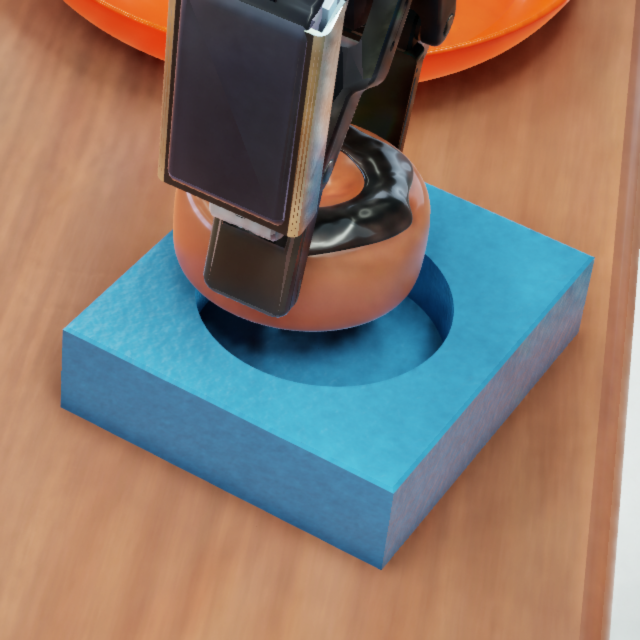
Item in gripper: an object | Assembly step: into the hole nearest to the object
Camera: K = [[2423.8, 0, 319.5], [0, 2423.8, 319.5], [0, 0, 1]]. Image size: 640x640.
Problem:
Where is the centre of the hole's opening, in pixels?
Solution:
[324, 297]
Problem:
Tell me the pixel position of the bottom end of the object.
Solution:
[296, 258]
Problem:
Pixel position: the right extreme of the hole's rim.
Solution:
[454, 312]
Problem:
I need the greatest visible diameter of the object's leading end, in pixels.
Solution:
243 px
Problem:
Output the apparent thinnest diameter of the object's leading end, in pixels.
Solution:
146 px
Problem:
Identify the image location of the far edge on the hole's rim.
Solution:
[333, 216]
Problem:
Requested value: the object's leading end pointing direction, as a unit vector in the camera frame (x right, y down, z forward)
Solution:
[-0.12, 0.78, 0.62]
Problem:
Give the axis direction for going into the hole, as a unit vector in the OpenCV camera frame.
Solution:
[-0.09, 0.74, 0.66]
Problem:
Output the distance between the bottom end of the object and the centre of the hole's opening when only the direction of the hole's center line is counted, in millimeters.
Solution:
2 mm
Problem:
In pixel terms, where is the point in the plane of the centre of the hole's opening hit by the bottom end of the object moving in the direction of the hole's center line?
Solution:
[295, 263]
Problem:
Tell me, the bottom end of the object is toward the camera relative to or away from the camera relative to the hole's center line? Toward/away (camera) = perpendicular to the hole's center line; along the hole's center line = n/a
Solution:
Away
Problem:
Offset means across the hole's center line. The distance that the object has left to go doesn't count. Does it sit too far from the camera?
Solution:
Yes.
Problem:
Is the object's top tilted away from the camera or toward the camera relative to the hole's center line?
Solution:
Away
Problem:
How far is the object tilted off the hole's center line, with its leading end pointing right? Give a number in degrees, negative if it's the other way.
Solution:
-1.5
